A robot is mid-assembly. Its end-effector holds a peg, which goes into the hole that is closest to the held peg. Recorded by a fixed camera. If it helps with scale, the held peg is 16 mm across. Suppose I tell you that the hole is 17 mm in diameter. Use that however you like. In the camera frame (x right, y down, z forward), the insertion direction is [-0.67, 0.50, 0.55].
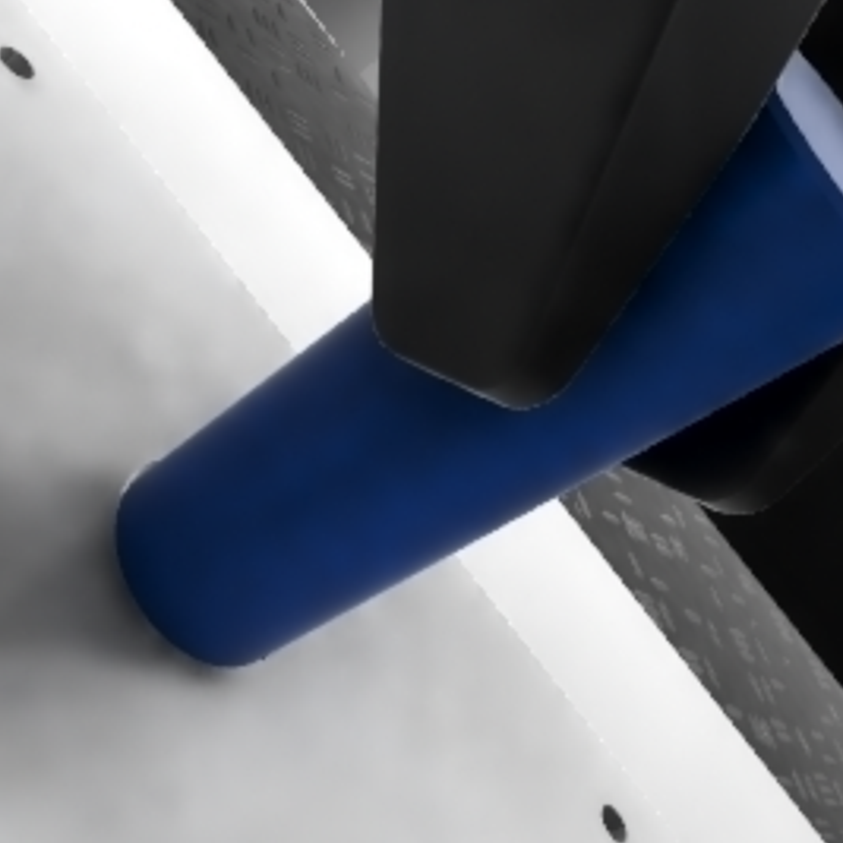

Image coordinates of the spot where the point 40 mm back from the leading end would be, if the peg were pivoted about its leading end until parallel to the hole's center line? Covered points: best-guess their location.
(674, 230)
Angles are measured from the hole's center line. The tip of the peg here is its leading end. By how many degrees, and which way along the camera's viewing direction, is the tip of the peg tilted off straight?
5° away from the camera
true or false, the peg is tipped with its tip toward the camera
false
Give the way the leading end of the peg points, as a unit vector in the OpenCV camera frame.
[-0.65, 0.45, 0.61]
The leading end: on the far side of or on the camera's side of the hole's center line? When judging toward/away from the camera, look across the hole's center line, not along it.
Camera's side
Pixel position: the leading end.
(201, 566)
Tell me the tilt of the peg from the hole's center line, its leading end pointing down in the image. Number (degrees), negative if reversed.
-2
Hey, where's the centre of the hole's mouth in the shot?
(210, 558)
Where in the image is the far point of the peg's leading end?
(257, 526)
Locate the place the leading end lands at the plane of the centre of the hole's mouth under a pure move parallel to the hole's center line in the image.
(187, 576)
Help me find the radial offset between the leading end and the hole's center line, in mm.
3.6 mm
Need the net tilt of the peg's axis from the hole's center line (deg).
5°
